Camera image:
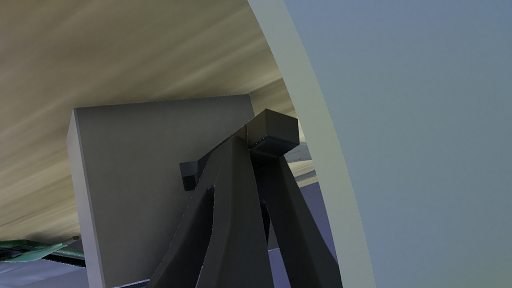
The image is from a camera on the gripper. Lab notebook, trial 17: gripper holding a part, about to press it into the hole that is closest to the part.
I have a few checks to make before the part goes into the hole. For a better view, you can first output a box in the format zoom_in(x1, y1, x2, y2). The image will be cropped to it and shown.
zoom_in(140, 80, 280, 220)
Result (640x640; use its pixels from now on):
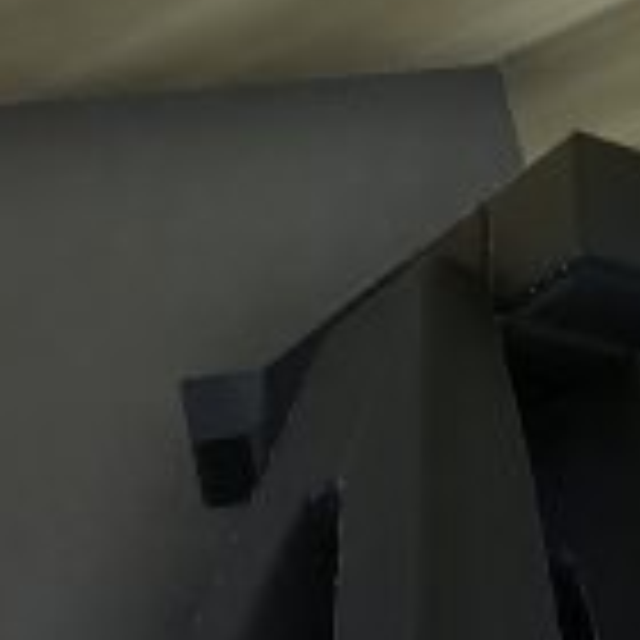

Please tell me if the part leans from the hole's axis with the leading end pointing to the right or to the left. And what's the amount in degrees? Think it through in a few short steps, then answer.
Leading end at (329, 436)
30 mm back along its center line: (571, 269)
If it were straight, that would be at (489, 314)
The difference has a component of 88.4 px to the right
At about 15.3 px/mm, that's 88.4 / 15.3 = 5.8 mm
Its tail end leans asin(5.8 / 30) = 11° that way, so its leading end points to the left
So: 11° left

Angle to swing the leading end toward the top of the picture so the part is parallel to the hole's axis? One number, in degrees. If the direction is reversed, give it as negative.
8

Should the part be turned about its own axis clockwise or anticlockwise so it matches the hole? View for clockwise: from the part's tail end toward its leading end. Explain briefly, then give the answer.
Across its leading end, its midline runs from (328, 491) to (329, 383)
Matched to the hole, that would run from (343, 492) to (314, 381)
So it's rolled about 17° clockwise
So: Anticlockwise

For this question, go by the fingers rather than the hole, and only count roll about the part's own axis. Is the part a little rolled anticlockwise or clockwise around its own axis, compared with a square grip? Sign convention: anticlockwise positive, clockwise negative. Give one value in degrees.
6

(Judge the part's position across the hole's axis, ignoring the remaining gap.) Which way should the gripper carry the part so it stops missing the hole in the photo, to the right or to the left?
It should carry it to the left.

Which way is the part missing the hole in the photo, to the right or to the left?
It's missing it to the right.

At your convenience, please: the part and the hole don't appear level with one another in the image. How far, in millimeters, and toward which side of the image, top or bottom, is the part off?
Toward the bottom, 1.1 mm
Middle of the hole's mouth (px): (272, 432)
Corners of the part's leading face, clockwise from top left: (260, 366), (396, 398), (396, 506), (257, 476)
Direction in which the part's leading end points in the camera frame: [-0.56, 0.39, 0.73]
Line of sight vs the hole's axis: 23°

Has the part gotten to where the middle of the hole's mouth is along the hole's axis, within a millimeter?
No
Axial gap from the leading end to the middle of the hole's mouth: 4.3 mm
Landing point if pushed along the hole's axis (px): (310, 451)
